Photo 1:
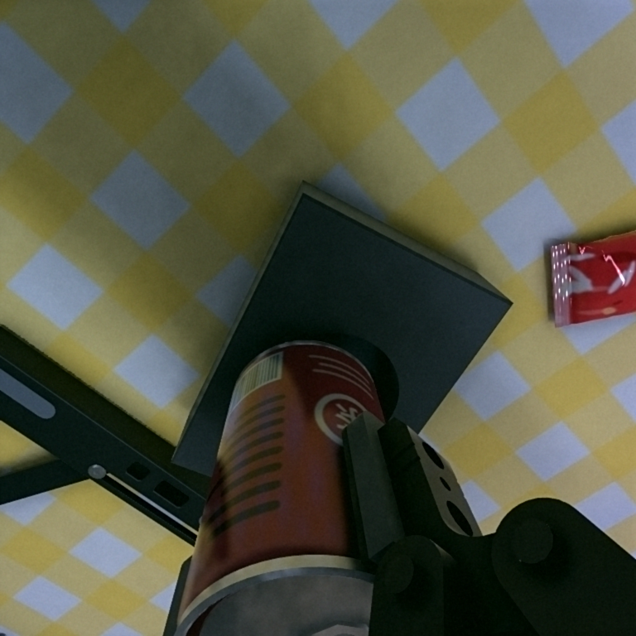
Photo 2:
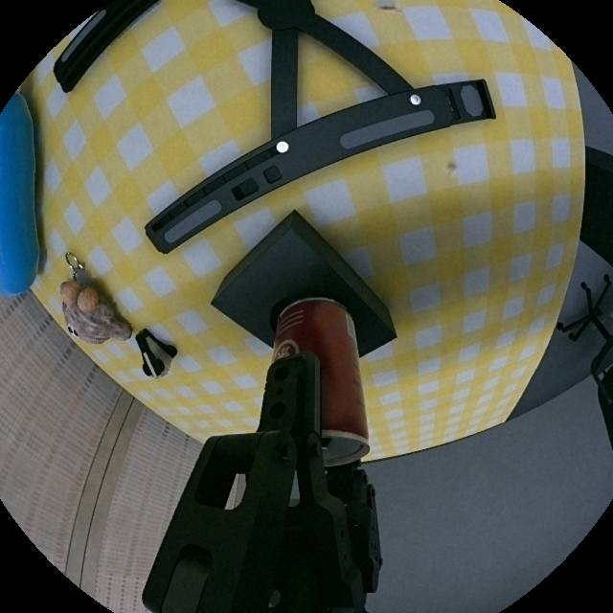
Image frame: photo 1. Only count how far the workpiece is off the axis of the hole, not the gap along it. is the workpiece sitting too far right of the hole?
no

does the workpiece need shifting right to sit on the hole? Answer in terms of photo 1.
yes

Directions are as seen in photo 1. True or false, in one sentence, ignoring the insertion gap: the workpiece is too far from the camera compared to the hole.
False, it is not too far from the camera.

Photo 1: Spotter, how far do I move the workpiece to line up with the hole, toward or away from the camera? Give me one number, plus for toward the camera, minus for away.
-5.2 mm

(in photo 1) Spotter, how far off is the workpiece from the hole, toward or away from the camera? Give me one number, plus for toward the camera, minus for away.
+5.2 mm
